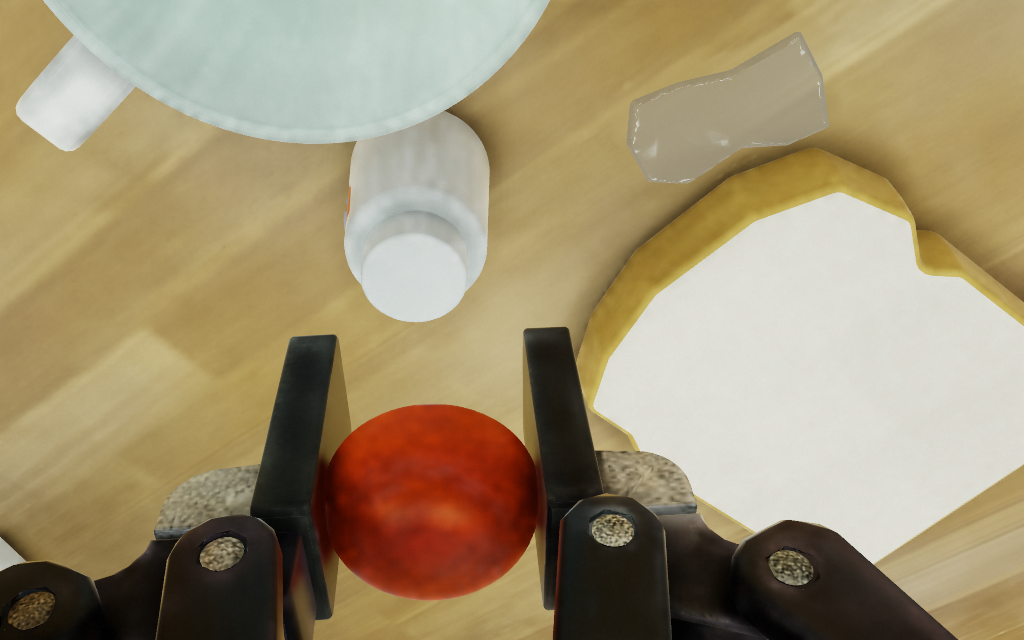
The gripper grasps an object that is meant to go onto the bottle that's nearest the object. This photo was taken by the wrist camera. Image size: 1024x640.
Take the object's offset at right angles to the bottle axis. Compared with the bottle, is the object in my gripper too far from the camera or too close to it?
It's too close to the camera.
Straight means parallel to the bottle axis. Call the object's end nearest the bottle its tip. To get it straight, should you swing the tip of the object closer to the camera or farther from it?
closer
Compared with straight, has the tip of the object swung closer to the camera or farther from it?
farther
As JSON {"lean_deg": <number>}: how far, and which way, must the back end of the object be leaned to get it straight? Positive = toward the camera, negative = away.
{"lean_deg": -6}
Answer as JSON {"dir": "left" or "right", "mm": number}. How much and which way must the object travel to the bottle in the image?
{"dir": "left", "mm": 4.4}
